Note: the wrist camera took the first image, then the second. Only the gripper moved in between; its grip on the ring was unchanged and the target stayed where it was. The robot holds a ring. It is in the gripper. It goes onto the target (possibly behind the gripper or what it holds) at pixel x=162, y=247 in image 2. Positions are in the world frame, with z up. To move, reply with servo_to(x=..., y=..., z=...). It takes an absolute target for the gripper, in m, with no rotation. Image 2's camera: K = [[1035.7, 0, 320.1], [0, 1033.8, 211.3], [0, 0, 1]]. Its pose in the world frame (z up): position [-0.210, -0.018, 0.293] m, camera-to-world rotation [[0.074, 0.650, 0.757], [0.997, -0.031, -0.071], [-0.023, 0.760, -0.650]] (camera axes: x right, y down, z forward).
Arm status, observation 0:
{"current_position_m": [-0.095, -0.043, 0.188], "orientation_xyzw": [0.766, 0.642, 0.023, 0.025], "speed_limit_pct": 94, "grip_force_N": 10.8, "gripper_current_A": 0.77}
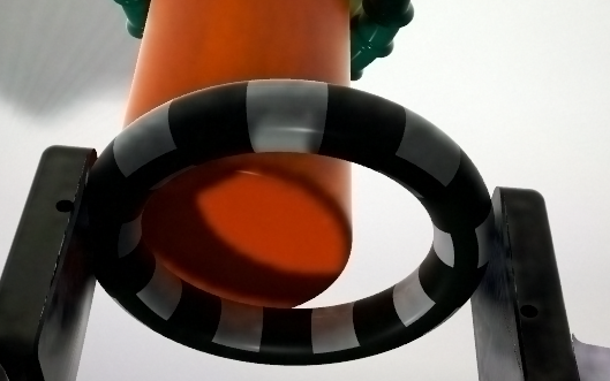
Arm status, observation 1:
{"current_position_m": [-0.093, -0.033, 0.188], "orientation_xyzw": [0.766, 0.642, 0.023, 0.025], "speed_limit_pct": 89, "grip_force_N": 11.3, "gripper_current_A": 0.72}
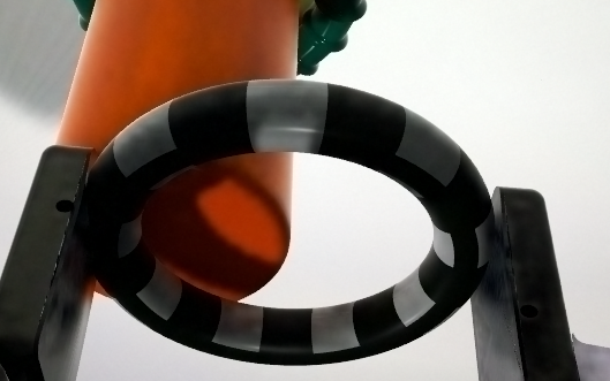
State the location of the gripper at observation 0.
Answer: [-0.095, -0.043, 0.188]
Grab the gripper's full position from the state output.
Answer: [-0.093, -0.033, 0.188]
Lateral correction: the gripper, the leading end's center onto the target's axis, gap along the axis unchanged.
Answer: servo_to(x=-0.083, y=-0.054, z=0.188)
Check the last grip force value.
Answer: 11.3 N
